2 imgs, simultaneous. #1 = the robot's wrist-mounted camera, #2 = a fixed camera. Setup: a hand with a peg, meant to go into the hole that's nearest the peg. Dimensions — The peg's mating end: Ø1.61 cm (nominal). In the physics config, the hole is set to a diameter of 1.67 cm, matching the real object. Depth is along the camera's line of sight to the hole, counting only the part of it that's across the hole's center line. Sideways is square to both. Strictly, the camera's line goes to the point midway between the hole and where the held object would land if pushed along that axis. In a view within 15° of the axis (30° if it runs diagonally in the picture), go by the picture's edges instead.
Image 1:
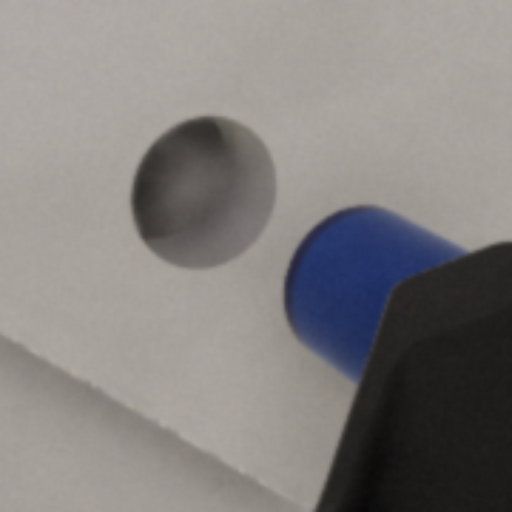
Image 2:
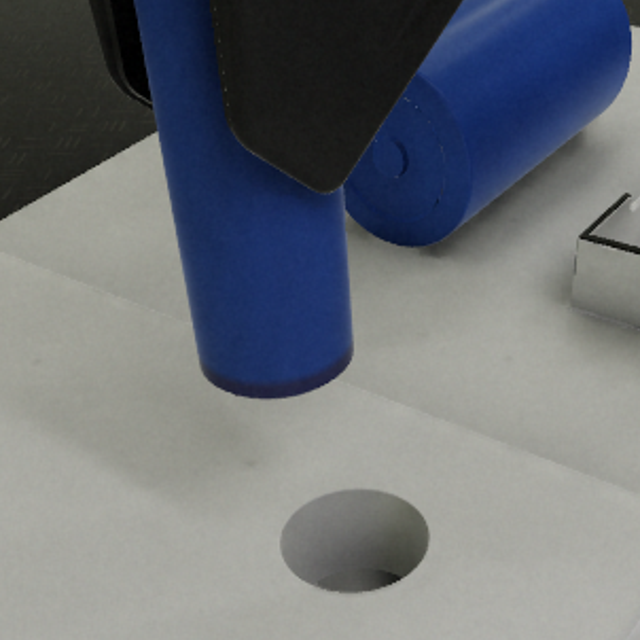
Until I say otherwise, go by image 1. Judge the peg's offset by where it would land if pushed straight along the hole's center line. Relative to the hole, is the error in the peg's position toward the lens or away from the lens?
Away from the lens
